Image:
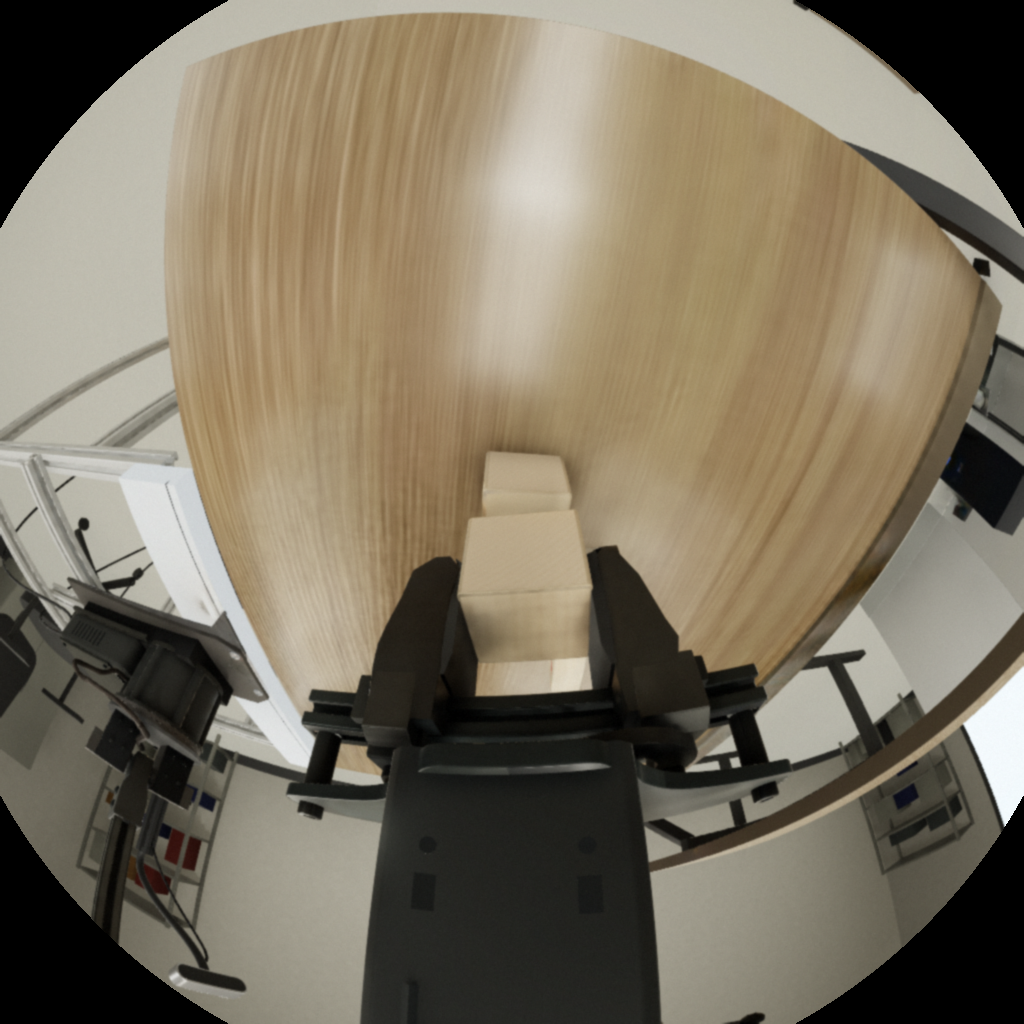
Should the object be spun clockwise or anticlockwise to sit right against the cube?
clockwise
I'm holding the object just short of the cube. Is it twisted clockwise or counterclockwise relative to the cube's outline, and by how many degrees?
Counterclockwise, 10 degrees.
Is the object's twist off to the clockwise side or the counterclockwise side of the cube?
counterclockwise
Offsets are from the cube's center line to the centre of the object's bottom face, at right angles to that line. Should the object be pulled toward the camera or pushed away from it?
pushed
